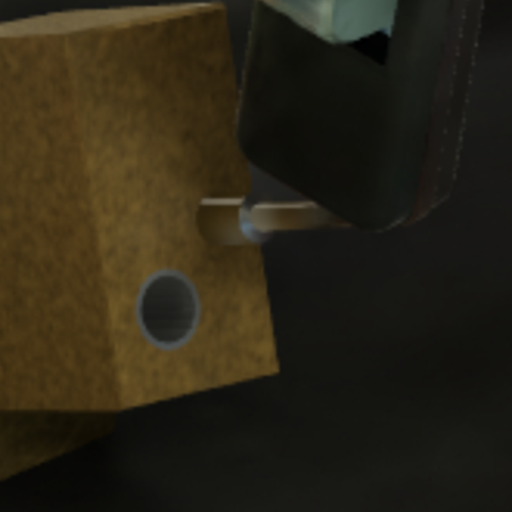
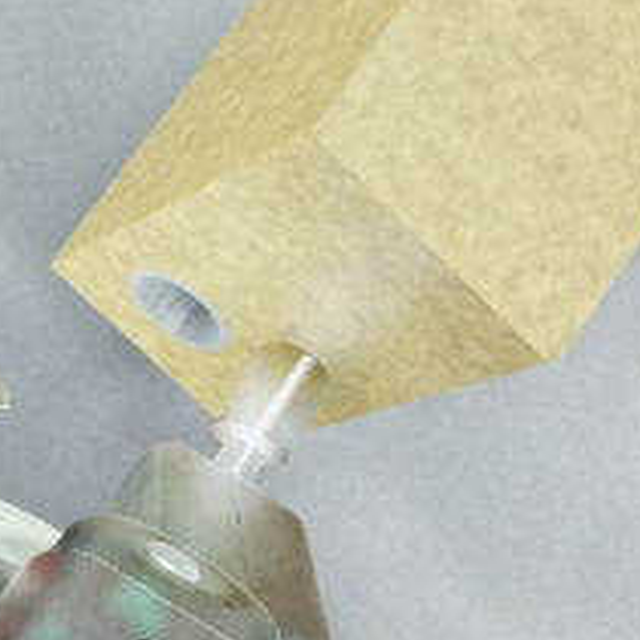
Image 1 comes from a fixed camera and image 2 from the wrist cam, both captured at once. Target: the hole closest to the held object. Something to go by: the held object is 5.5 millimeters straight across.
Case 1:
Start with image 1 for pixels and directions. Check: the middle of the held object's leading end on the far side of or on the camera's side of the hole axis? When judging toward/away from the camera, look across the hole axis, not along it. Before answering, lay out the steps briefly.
Image 1: leading end at (213, 219), hole at (168, 309)
Image 2: leading end at (297, 364), hole at (177, 310)
Let g be the gap along the axis, d the offset away from image 1's camera, and s the offset downward in image 1
s ≈ -9.4 mm
In image 1 it looks 4.9 mm out along the axis: 0.61 g + 0.8 d + 0.01 s = 4.9
In image 2 it looks -2.0 mm out along the axis: 0.91 g + 0.17 d + 0.39 s = -2.0
Solving: g = 0.8 mm, d = 5.7 mm
Answer: Far side
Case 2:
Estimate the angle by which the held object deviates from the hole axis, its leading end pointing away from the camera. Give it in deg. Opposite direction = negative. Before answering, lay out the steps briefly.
If it were straight, the held object would be seen about 38° from end-on
It's seen about 41° from end-on
Its tail end leans 41 - 38 = 3° away from the camera, so its leading end points towards the camera
Answer: -3
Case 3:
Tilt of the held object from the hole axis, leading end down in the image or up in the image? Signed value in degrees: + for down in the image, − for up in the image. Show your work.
Leading end at (213, 219)
10 mm back along its center line: (276, 216)
If it were straight, that would be at (271, 218)
The difference has a component of 1.5 px up in the image
At about 9.5 px/mm, that's 1.5 / 9.5 = 0.2 mm
Its tail end leans asin(0.2 / 10) = 1° that way, so its leading end points down in the image
Answer: 1
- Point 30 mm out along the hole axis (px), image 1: (344, 307)
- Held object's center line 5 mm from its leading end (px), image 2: (263, 420)
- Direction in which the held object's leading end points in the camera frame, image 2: [0.52, -0.81, 0.27]
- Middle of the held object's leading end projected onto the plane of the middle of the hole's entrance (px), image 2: (303, 355)
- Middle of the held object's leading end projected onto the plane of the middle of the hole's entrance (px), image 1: (209, 219)
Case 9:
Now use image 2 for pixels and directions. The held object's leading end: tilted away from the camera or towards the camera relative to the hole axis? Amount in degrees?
Towards, 1°
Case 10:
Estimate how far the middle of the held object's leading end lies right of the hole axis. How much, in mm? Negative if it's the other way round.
9.1
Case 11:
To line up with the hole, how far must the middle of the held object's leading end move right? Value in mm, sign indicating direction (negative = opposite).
-9.1
